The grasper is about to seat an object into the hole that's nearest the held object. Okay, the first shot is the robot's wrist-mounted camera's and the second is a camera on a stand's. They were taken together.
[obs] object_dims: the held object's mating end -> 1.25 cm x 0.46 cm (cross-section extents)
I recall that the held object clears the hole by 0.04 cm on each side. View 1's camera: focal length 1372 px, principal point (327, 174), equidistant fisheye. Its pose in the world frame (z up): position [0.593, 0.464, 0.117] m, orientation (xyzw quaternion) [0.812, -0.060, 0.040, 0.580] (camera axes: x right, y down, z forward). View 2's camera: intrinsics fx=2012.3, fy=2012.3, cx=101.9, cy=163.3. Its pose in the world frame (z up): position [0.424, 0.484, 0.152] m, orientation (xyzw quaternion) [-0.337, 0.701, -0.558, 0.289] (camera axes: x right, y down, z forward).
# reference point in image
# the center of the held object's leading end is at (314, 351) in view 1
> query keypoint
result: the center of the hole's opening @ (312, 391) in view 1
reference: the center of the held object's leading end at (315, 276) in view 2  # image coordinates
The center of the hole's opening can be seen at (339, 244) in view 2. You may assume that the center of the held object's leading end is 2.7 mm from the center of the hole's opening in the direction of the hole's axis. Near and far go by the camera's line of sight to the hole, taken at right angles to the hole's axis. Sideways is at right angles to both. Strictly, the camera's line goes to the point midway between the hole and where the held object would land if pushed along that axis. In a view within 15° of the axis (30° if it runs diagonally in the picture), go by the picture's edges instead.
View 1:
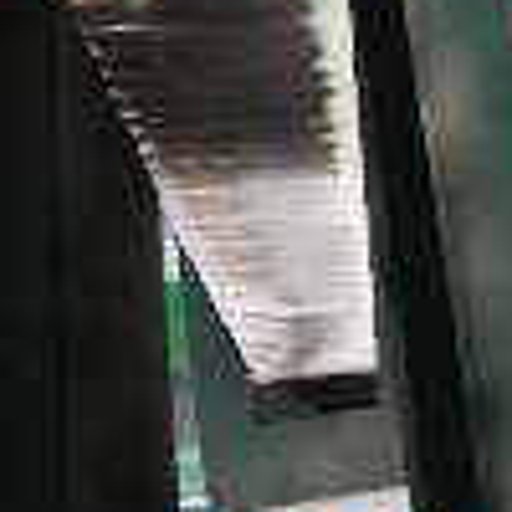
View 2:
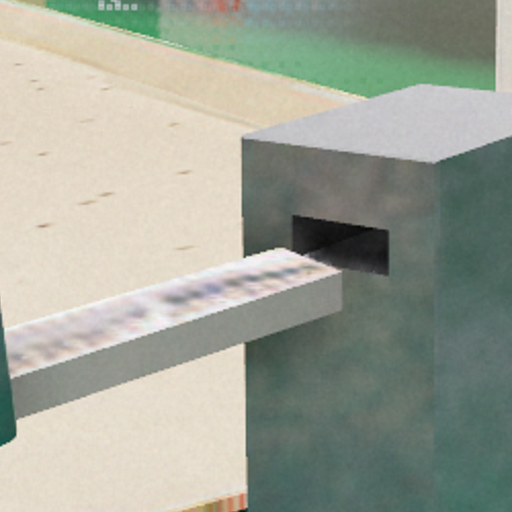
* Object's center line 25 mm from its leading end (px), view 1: (295, 278)
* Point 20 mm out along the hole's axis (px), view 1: (250, 360)
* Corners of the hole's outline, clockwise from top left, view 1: (246, 376), (371, 353), (379, 405), (253, 428)
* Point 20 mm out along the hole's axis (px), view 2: (235, 283)
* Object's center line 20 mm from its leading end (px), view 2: (181, 318)
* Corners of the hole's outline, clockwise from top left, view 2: (291, 214), (388, 229), (388, 276), (292, 259)
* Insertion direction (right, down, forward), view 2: [0.65, -0.18, 0.74]
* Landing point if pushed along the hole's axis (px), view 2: (329, 271)
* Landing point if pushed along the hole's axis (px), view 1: (321, 356)
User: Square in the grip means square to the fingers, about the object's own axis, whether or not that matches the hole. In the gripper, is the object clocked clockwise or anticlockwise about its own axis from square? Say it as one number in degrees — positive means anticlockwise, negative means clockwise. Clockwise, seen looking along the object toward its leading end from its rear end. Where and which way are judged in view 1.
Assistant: 0
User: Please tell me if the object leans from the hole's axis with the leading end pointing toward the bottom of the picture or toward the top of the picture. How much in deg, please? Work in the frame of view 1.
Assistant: 10 degrees down
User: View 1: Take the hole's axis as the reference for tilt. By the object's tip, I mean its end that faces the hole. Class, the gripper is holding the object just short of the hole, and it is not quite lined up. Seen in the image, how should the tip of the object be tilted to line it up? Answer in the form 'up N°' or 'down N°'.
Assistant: up 10°
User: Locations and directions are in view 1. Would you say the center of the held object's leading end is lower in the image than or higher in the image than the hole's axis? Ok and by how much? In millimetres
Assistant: 3.6 mm higher
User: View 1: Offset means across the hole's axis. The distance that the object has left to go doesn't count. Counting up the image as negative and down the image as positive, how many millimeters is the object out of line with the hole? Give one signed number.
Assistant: -3.6 mm
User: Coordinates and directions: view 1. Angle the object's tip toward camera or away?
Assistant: toward
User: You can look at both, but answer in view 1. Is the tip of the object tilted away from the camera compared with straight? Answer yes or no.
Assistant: yes
